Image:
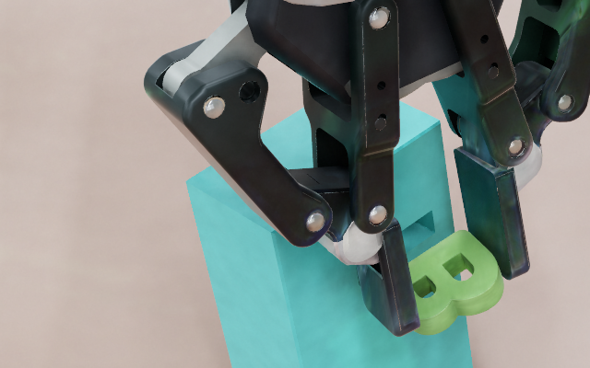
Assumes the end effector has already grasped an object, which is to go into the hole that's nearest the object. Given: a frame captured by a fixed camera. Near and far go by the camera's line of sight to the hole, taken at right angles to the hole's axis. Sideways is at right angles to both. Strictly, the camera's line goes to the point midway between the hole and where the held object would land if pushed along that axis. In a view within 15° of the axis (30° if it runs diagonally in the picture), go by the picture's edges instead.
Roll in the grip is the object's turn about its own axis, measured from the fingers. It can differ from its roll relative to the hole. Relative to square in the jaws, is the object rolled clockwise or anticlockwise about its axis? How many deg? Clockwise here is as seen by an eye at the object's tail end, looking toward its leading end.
anticlockwise, 13°
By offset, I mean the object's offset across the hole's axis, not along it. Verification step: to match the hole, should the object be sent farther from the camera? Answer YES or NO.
YES
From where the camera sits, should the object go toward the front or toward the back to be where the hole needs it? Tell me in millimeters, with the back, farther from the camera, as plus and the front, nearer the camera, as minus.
+2 mm
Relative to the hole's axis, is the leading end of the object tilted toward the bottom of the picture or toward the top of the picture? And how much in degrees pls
up, 15°
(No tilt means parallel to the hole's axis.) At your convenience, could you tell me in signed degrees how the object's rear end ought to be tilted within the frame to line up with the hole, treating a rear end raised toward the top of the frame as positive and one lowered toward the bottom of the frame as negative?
+15°
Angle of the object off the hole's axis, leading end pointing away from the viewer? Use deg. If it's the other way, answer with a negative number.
5
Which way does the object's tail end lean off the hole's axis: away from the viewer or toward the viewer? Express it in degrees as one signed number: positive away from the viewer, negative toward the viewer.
-5
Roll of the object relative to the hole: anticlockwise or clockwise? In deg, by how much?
anticlockwise, 13°
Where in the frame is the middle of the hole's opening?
[396, 247]
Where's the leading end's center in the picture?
[424, 262]
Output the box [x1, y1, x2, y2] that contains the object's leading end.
[378, 226, 468, 297]
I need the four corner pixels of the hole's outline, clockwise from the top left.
[355, 263], [432, 209], [435, 232], [359, 286]
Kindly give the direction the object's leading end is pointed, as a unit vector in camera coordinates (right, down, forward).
[-0.46, -0.55, 0.70]
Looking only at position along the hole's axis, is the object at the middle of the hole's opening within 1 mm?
no
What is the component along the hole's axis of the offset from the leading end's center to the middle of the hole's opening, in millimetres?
13 mm
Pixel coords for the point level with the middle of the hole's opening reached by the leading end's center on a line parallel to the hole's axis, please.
[393, 244]
